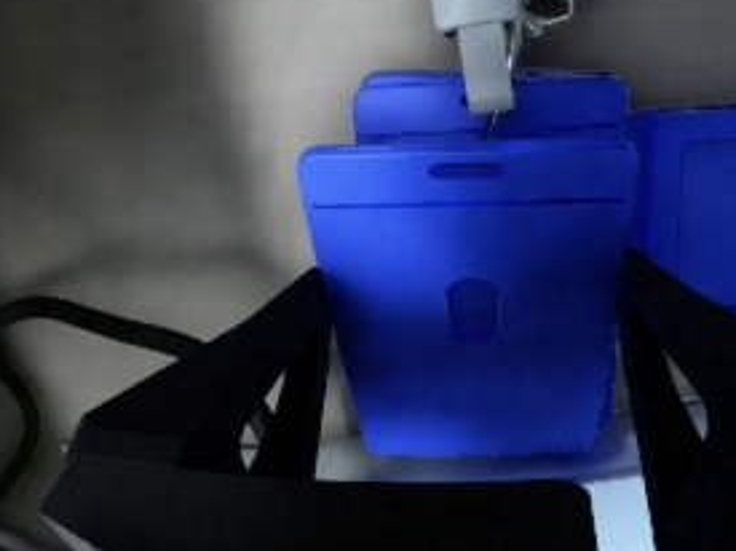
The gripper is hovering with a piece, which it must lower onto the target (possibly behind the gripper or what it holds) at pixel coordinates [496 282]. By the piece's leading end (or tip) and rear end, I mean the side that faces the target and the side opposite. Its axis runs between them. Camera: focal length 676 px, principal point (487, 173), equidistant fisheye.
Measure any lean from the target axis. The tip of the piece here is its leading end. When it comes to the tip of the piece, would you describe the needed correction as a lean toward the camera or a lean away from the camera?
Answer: Away
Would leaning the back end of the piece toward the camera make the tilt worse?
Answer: No
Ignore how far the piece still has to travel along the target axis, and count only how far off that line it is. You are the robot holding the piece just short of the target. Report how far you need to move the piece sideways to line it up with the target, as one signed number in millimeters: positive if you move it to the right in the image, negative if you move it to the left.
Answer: +6 mm
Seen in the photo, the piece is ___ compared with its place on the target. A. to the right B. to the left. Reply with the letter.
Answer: B
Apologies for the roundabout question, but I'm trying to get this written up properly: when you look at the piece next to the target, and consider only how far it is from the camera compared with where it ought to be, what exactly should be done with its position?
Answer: Move it closer to the camera
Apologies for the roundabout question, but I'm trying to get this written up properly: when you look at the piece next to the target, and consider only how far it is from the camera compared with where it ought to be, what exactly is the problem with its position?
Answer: It's too far from the camera
